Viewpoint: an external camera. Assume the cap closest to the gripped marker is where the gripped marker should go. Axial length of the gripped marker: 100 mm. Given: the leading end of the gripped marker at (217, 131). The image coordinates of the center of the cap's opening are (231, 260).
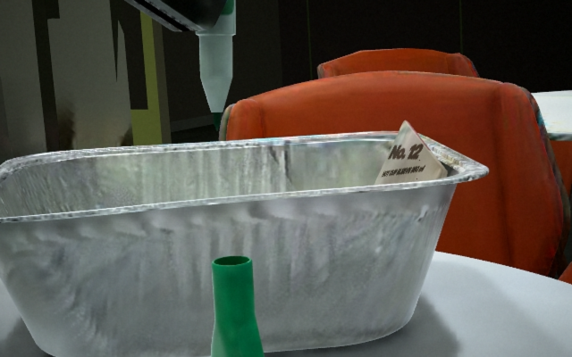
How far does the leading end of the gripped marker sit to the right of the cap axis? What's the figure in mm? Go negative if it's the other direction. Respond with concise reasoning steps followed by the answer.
Bottom at (217, 131), cap at (231, 260)
Gap along the axis ≈ 33.9 mm
Pushed straight in, it lands at (225, 258)
Its miss has a component of 6.1 px left
Scale that way ≈ 3.8 px/mm
Offset = 6.1 / 3.8 = 1.6 mm
So: -1.6
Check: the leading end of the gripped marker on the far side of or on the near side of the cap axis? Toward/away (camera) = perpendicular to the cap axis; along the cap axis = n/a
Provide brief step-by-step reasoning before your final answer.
Bottom at (217, 131), cap at (231, 260)
Gap along the axis ≈ 33.9 mm
Pushed straight in, it lands at (225, 258)
Its miss has a component of 2.7 px to the far side
Scale that way ≈ 0.94 px/mm
Offset = 2.7 / 0.94 = 2.9 mm
So: far side
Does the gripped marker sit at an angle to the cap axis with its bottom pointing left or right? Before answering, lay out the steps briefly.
Bottom at (217, 131)
20 mm back along its center line: (216, 53)
If it were straight, that would be at (212, 53)
The difference has a component of 3.8 px right
At about 3.92 px/mm, that's 3.8 / 3.92 = 1.0 mm
Its rear end leans asin(1.0 / 20) = 3° that way, so its bottom points left
So: left
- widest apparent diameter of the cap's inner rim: 36 px
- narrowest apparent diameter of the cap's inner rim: 9 px
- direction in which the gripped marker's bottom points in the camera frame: [0.01, 0.99, 0.13]
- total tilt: 3°
